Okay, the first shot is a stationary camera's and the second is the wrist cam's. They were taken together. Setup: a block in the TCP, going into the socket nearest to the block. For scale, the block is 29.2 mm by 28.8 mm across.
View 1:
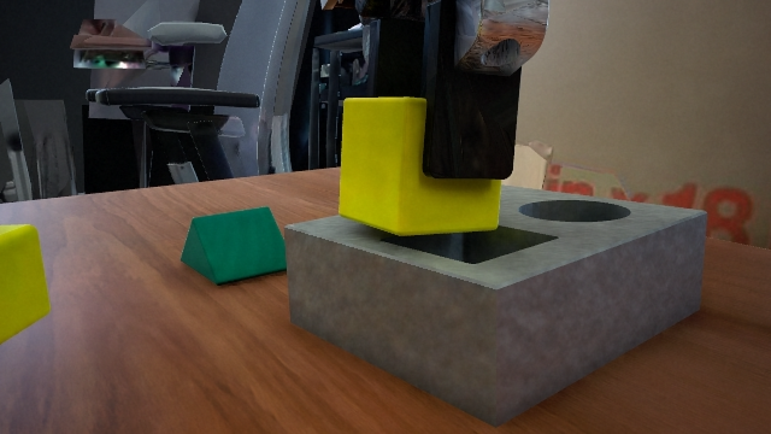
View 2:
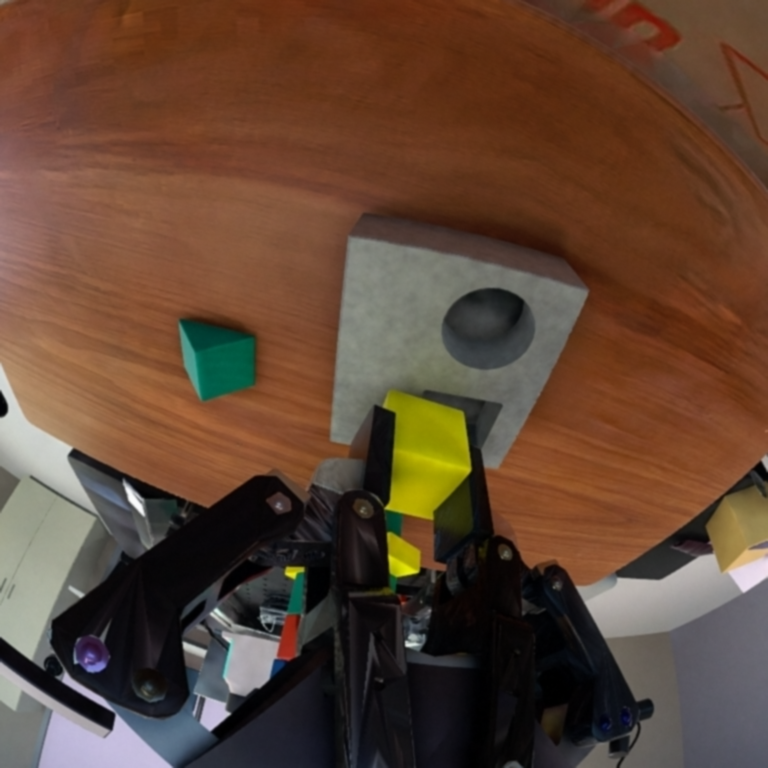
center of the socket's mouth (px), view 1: (468, 238)
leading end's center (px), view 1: (415, 223)
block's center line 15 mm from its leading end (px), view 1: (419, 162)
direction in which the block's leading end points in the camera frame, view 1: [-0.05, 0.99, 0.15]
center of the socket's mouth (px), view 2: (453, 425)
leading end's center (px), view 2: (413, 428)
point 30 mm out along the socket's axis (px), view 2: (455, 491)
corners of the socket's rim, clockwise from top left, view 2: (423, 389), (503, 403), (477, 456), (407, 445)
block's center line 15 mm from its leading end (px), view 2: (412, 456)
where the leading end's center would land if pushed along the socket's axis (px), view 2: (414, 424)
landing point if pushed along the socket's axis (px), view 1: (416, 231)
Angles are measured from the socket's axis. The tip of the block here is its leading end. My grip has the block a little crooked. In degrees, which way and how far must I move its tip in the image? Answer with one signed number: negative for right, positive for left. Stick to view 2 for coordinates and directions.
-2°
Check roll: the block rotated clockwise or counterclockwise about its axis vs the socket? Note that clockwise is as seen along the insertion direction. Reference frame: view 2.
clockwise
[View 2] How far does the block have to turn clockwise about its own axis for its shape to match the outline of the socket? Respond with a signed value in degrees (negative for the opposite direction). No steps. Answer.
-9
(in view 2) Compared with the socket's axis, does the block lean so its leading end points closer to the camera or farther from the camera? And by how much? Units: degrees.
6° farther
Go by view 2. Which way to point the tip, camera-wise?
Toward the camera.
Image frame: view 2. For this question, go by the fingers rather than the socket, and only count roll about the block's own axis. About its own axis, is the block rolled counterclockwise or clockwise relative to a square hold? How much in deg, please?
8° counterclockwise
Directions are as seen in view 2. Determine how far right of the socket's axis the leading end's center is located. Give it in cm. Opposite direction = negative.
-1.49
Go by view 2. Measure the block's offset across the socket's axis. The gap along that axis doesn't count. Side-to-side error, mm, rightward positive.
-14.9 mm
